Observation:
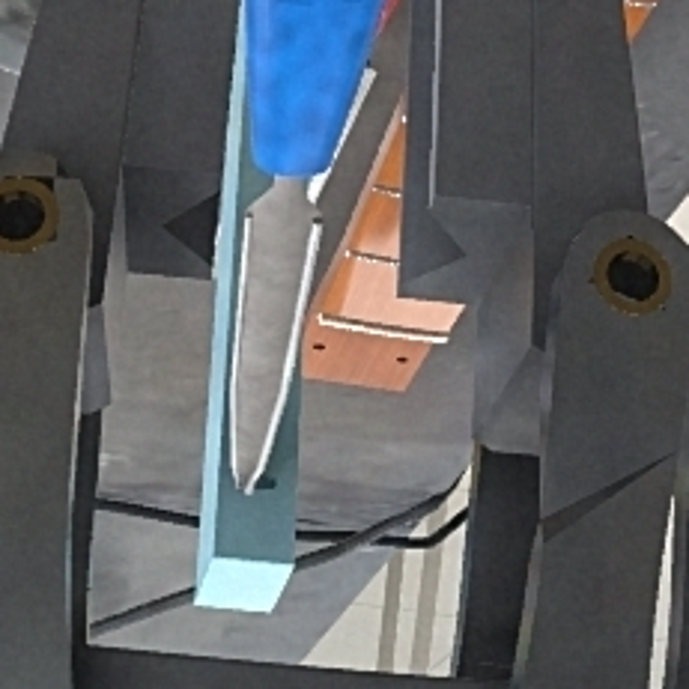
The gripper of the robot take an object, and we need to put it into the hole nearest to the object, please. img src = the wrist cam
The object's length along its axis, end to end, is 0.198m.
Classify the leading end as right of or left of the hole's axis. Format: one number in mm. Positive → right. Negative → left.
-1.4
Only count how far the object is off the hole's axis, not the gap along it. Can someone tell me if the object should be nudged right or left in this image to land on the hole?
It should be nudged right.
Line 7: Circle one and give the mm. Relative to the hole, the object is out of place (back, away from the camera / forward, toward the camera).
Forward, toward the camera, 2.9 mm
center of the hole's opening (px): x=255, y=482
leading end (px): x=244, y=490
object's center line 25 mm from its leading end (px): x=252, y=436
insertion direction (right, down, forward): [-0.14, 0.46, 0.87]
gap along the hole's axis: 0.8 mm
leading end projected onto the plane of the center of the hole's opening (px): x=244, y=492
